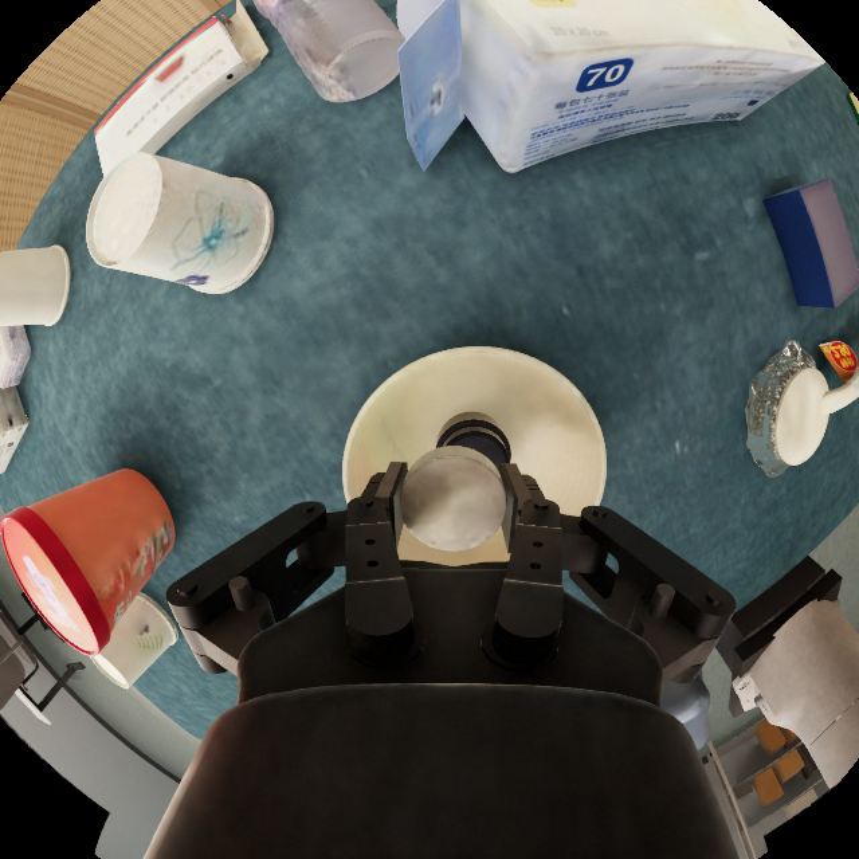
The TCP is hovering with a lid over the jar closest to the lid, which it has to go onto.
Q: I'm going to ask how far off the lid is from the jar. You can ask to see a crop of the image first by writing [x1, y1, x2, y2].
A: [370, 380, 560, 570]
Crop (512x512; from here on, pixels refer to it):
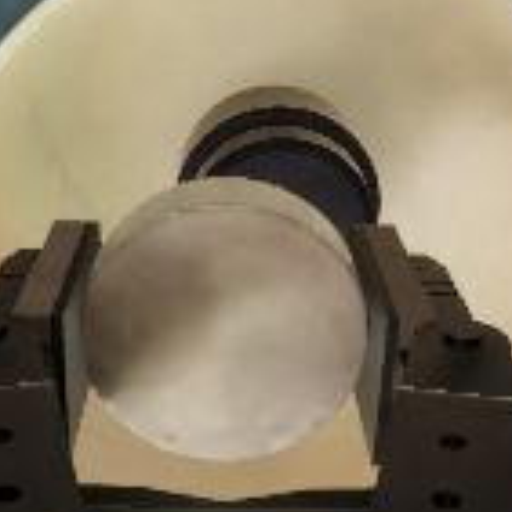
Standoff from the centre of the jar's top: 34 mm
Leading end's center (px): (224, 303)
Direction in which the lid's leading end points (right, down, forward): [0.06, -0.27, 0.96]
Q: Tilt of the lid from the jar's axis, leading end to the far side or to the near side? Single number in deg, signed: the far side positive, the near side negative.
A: 1
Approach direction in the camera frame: [0.05, -0.29, 0.96]
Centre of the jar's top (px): (282, 232)
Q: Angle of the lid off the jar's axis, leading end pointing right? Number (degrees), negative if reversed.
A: 0
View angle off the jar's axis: 23°
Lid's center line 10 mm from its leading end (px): (224, 334)
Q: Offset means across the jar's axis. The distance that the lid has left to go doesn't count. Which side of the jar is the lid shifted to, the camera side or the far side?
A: The camera side, 3 mm.
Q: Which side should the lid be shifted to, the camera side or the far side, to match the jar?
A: The far side, 3 mm.
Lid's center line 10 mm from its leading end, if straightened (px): (224, 335)
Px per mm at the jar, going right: 5.6
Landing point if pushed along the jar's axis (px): (223, 219)
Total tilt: 1°
